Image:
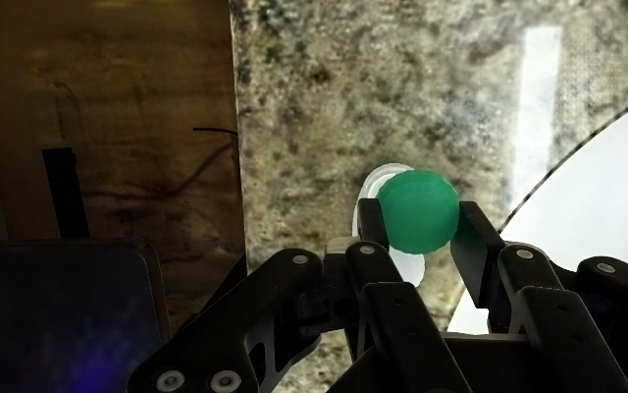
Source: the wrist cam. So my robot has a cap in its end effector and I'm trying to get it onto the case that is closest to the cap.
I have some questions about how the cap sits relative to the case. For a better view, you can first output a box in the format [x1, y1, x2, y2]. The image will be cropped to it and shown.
[320, 100, 470, 250]
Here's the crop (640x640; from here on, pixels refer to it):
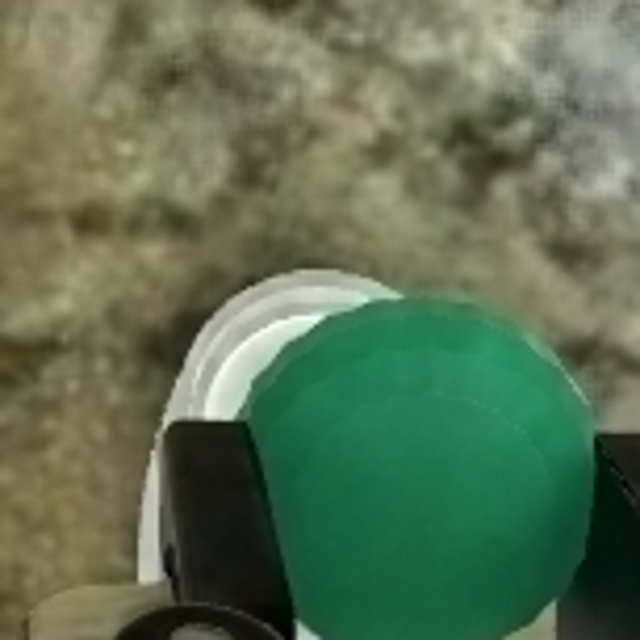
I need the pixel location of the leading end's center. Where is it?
(407, 467)
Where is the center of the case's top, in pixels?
(318, 428)
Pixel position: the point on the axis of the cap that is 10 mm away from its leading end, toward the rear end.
(420, 514)
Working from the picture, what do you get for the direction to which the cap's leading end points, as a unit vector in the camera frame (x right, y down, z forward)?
[0.10, -0.36, 0.93]
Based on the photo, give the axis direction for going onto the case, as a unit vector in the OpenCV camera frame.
[0.14, -0.26, 0.96]
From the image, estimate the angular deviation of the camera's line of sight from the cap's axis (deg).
23.7
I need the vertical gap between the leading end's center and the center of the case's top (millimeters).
29.5
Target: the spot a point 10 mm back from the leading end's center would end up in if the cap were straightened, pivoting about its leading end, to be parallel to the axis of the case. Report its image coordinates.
(416, 502)
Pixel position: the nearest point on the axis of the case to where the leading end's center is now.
(328, 517)
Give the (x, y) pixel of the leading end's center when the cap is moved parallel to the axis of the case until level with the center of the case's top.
(386, 384)
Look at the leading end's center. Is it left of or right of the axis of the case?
Right
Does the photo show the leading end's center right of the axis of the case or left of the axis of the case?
Right
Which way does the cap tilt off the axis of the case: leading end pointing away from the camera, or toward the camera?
Toward
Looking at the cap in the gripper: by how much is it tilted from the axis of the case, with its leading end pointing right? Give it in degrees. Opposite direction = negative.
-0.8
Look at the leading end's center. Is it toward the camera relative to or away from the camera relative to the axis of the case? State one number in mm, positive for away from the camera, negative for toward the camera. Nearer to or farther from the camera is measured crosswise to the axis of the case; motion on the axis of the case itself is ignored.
-3.3
